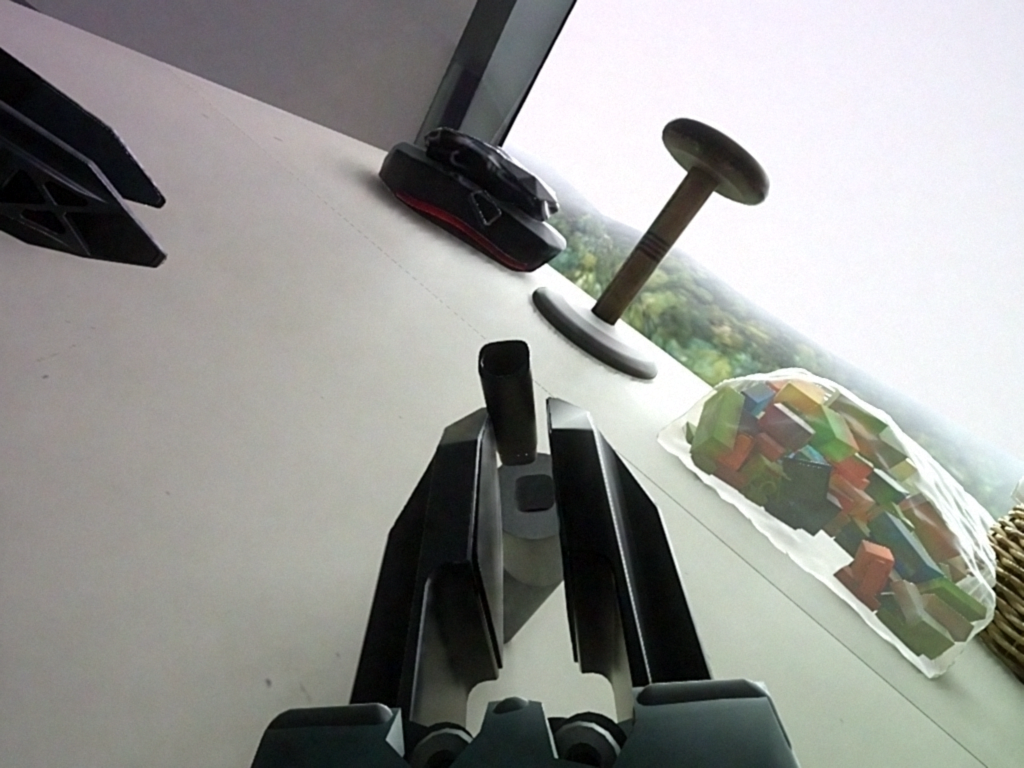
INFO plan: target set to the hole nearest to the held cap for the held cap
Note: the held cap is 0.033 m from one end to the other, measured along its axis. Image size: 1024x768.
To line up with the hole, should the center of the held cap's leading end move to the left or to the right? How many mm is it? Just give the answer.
Right, 3 mm
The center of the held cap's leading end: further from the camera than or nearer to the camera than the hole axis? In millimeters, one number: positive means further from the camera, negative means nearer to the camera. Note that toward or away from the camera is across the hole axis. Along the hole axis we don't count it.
3
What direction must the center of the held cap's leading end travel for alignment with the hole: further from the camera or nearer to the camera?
Nearer
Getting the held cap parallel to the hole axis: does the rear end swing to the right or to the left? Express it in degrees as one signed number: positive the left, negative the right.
-1
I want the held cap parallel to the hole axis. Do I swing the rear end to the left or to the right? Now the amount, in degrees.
Right, 1°
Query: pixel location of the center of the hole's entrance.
(534, 492)
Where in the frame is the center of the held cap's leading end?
(518, 450)
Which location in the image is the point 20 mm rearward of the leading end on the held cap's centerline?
(510, 399)
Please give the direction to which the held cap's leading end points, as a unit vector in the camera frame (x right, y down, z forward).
[0.09, 0.65, 0.75]
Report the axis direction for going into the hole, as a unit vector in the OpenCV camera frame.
[0.08, 0.66, 0.74]
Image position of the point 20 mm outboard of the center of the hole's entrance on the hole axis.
(530, 451)
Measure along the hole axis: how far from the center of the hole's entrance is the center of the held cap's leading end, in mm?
17 mm
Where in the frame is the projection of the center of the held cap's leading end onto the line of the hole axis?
(530, 457)
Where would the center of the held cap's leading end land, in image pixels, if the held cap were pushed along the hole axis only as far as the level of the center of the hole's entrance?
(522, 485)
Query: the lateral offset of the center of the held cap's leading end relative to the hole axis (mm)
4 mm
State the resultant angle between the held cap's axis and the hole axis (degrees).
1°
